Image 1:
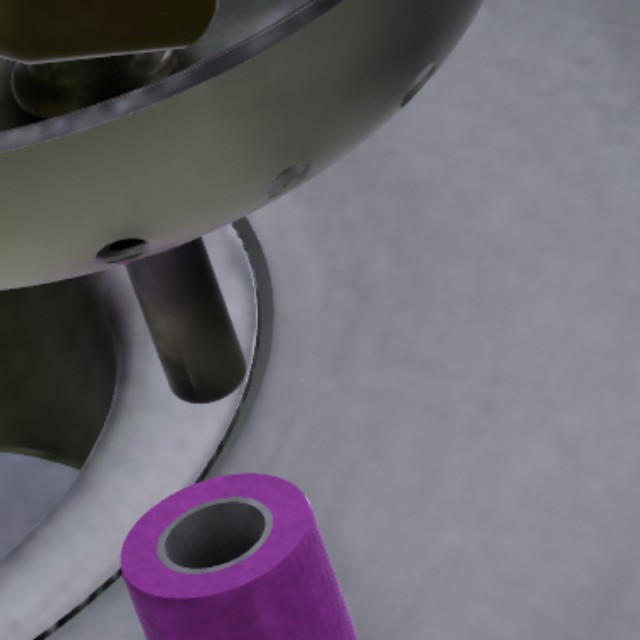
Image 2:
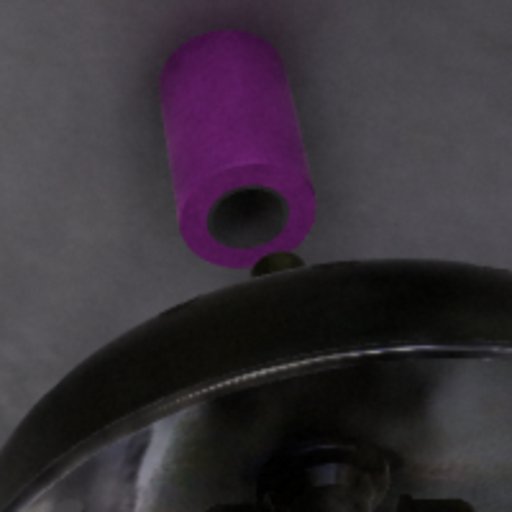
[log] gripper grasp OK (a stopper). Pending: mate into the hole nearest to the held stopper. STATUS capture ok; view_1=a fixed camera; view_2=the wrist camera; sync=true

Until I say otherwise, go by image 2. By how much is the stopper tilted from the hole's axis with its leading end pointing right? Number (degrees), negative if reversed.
0
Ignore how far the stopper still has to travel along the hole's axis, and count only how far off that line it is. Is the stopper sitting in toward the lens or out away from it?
in
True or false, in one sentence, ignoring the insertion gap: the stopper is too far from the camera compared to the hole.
False, it is not too far from the camera.
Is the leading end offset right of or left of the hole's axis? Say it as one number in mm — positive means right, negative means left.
2.3
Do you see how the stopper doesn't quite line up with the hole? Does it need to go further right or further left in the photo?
It needs to go further left.
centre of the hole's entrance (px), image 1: x=214, y=535
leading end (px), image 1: x=212, y=386
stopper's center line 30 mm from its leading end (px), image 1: x=106, y=95
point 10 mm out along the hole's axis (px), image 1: x=181, y=443
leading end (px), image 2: x=277, y=267
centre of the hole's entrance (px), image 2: x=247, y=217
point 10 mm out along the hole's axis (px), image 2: x=258, y=272
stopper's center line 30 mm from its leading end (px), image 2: x=317, y=462
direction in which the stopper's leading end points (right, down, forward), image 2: [-0.04, -0.78, 0.63]
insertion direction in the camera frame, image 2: [-0.03, -0.78, 0.63]
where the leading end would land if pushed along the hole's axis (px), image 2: x=261, y=191
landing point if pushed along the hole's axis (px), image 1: x=257, y=511
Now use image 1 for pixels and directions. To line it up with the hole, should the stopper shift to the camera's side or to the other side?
the camera's side
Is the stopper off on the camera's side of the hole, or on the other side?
the other side
